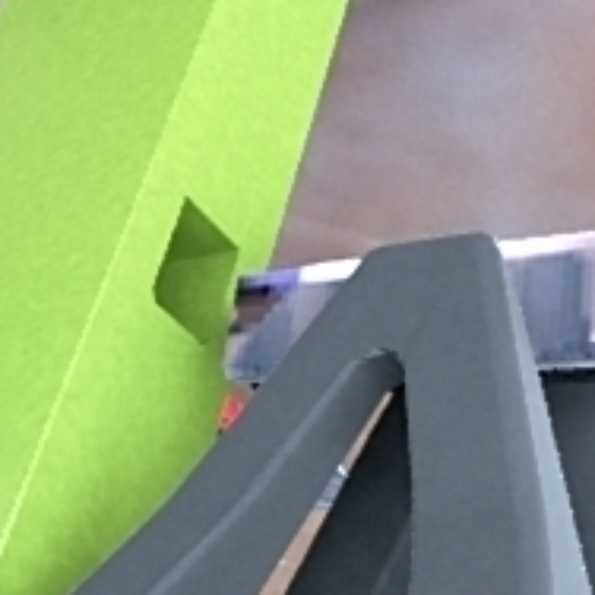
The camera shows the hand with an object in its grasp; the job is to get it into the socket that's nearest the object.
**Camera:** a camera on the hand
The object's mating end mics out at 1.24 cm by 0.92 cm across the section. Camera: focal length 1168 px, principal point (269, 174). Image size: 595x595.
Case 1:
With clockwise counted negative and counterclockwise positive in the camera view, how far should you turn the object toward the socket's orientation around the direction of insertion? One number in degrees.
-11.7°

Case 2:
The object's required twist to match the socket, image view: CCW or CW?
CW

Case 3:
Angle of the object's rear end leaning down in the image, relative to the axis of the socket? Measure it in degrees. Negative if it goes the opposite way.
0.9

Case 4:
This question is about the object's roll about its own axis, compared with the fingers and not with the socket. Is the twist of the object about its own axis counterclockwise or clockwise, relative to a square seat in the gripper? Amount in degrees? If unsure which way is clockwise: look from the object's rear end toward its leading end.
Counterclockwise, 10.2°

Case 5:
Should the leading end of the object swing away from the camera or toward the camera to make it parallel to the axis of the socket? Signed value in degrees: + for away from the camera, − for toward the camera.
-1.3

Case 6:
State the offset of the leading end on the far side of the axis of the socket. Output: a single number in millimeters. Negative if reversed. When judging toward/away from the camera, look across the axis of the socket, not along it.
-0.7

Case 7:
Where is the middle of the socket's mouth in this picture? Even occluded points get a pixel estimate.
(197, 271)

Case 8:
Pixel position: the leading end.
(255, 338)

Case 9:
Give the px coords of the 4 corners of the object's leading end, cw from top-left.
(238, 275), (286, 304), (272, 401), (220, 375)

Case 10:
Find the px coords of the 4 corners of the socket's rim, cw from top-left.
(186, 194), (240, 249), (208, 350), (148, 297)

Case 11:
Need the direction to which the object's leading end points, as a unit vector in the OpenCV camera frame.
[-0.78, 0.17, 0.60]

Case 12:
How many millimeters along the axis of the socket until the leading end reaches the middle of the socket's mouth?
7.6 mm

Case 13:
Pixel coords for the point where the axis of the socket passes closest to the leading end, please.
(247, 263)

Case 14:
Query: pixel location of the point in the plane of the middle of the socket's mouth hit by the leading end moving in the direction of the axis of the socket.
(203, 345)

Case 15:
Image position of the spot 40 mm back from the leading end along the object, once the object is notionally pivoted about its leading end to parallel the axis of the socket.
(593, 295)

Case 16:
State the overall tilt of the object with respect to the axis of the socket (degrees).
1.6°
